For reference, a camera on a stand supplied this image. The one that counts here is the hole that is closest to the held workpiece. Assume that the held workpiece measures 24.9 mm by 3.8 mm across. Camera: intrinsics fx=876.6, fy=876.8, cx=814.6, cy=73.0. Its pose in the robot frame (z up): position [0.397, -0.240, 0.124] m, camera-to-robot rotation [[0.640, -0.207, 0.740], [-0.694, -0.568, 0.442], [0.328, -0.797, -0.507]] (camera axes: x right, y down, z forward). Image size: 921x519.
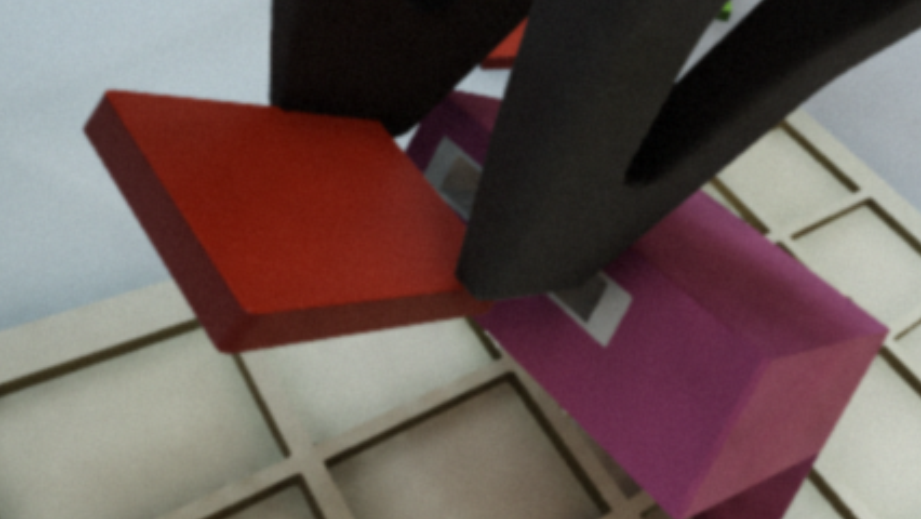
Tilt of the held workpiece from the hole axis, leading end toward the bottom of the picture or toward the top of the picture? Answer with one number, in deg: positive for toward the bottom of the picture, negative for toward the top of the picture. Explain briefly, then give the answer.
Leading end at (430, 209)
20 mm back along its center line: (224, 211)
If it were straight, that would be at (219, 201)
The difference has a component of 10.4 px toward the bottom of the picture
At about 13.25 px/mm, that's 10.4 / 13.25 = 0.8 mm
Its rear end leans asin(0.8 / 20) = 2° that way, so its leading end points toward the top of the picture
Answer: -2
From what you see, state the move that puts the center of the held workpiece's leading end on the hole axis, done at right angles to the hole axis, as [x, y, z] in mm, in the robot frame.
[0.0, -3.4, 0.0]
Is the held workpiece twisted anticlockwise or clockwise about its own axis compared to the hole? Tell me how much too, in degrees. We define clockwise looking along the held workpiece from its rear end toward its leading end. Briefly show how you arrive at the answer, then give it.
Across its leading end, its midline runs from (419, 224) to (440, 194)
Matched to the hole, that would run from (421, 226) to (438, 193)
So it's rolled about 9° clockwise
Answer: 9° clockwise
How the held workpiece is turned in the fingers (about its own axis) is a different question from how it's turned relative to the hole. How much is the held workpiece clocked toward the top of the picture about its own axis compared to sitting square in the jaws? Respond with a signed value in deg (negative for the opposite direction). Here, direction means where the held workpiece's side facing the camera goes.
-4
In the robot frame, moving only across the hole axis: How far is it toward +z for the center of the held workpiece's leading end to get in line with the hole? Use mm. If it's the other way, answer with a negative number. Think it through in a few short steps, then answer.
Move toward the bottom of the picture ≈ 2.1 mm, along [-0.35, -0.62, -0.70]
Move further from the camera ≈ -2.6 mm, along [-0.28, 0.79, -0.55]
z: 2.1 × -0.7 + -2.6 × -0.55 = 0.0 mm
Answer: 0.0
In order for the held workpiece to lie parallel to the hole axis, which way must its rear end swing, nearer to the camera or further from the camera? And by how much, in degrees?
2° further
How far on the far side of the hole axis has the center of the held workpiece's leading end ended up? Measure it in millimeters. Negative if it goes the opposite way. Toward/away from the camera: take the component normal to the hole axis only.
2.6
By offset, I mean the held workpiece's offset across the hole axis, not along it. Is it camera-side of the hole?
No.
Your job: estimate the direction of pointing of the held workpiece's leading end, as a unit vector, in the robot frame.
[0.90, 0.06, -0.44]
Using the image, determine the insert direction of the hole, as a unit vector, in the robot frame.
[0.89, 0.00, -0.45]
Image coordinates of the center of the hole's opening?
(518, 233)
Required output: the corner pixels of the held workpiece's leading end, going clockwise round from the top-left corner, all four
(375, 116), (513, 282), (490, 314), (356, 144)
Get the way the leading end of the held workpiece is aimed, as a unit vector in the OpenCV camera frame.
[0.39, 0.13, 0.91]
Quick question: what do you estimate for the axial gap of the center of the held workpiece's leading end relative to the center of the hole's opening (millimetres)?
9.4
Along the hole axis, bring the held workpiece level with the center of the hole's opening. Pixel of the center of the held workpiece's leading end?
(501, 212)
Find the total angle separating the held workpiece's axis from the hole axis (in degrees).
3
